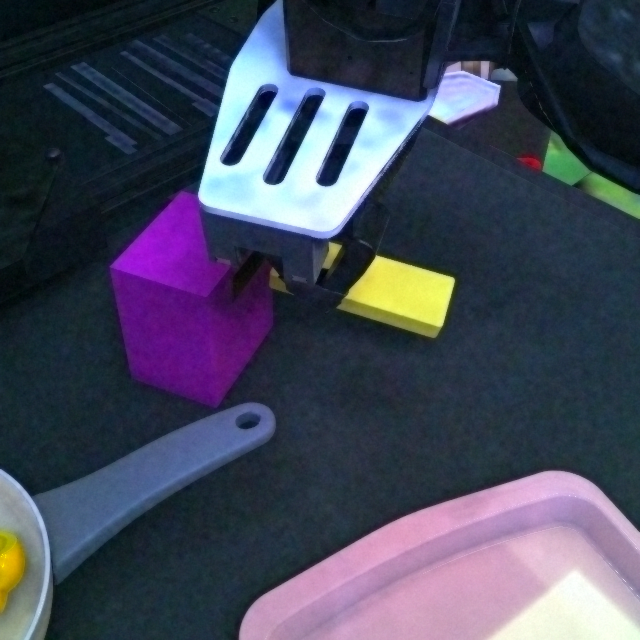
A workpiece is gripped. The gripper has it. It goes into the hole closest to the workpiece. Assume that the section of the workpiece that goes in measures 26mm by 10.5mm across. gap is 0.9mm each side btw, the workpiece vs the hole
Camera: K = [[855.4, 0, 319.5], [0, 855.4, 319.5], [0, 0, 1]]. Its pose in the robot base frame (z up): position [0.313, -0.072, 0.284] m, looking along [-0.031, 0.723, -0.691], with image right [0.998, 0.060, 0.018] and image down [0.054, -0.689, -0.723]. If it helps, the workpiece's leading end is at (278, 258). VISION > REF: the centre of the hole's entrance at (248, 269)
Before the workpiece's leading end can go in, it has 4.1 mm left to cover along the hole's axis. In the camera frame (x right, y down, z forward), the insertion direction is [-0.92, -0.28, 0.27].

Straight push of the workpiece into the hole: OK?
No. Swing the workpiece's tail end 8° to the near side, pivoting on its leading end. Twist it 12° clockwise, as seen from its tail end. Shift the workpiece 8.2 mm toward the bottom of the picture and 19.7 mm to the near side. Then push it straight in.
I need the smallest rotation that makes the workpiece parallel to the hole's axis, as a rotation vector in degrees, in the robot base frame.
[-2, -5, -5]
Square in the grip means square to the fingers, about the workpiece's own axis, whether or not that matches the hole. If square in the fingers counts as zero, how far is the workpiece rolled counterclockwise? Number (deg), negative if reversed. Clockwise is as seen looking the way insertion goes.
3
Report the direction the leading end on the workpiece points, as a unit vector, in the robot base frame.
[-0.96, 0.25, 0.09]
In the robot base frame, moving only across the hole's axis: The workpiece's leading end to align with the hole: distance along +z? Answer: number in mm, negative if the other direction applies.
7.5
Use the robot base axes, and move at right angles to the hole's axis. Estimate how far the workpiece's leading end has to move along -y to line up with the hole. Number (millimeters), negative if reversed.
18.8
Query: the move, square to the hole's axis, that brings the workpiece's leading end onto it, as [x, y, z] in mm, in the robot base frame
[-6.8, -18.8, 7.5]
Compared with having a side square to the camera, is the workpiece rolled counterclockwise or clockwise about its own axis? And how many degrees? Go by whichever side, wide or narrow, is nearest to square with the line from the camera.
Clockwise, 35°
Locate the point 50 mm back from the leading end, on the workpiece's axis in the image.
(387, 290)
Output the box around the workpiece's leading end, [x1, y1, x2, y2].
[267, 229, 288, 287]
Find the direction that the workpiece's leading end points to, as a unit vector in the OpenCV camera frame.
[-0.95, -0.29, 0.14]
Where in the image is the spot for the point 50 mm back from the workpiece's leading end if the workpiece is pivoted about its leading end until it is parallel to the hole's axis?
(385, 289)
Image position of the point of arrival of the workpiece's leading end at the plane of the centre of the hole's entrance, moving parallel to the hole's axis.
(269, 255)
